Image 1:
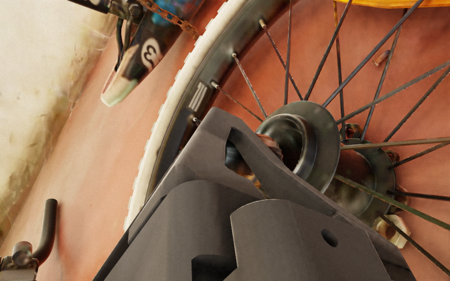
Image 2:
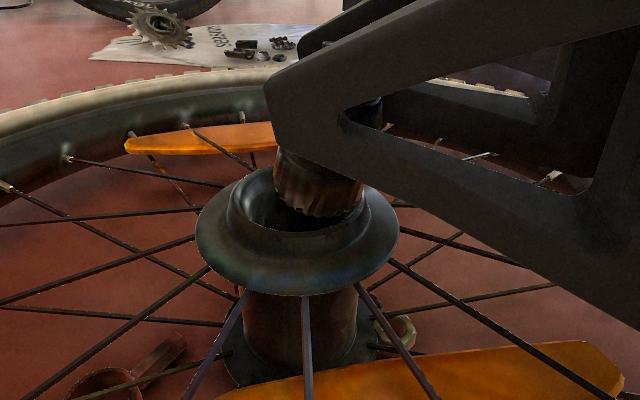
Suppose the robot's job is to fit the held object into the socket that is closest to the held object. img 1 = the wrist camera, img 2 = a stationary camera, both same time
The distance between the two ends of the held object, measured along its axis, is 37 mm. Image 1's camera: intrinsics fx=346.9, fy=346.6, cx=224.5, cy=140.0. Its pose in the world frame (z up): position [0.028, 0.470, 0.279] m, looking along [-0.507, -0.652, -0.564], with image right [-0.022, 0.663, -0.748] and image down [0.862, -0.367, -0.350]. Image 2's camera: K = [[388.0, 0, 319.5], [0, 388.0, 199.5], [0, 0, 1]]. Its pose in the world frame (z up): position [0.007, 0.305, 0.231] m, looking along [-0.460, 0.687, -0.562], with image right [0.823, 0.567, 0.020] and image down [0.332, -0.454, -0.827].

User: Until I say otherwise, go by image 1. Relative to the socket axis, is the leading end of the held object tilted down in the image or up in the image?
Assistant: Up
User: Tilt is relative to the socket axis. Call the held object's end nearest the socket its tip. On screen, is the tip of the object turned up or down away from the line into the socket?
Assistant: up
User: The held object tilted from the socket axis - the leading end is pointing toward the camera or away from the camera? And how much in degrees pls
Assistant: 7 degrees away
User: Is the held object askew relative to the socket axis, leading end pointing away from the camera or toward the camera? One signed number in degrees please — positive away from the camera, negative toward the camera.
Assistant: 7
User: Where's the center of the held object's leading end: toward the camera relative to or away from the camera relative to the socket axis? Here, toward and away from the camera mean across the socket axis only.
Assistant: Toward
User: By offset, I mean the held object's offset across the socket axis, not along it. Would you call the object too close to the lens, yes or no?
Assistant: Yes
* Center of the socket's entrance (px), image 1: [271, 151]
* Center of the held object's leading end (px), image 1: [264, 161]
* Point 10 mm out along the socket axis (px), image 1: [256, 143]
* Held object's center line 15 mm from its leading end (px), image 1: [240, 158]
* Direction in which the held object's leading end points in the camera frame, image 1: [0.75, 0.12, 0.65]
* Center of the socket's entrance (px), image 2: [298, 192]
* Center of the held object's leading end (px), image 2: [315, 189]
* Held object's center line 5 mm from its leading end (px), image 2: [319, 175]
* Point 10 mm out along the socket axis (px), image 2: [297, 161]
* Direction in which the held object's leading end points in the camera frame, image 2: [-0.20, 0.71, 0.68]
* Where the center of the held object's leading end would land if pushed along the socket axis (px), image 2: [315, 201]
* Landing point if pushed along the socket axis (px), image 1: [271, 164]
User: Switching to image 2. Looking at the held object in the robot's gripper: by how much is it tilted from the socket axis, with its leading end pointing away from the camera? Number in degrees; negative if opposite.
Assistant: 10
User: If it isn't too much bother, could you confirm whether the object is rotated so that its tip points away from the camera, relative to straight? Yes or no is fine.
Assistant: Yes
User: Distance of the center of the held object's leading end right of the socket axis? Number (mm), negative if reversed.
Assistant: 5
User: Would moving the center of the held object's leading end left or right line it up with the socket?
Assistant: Left
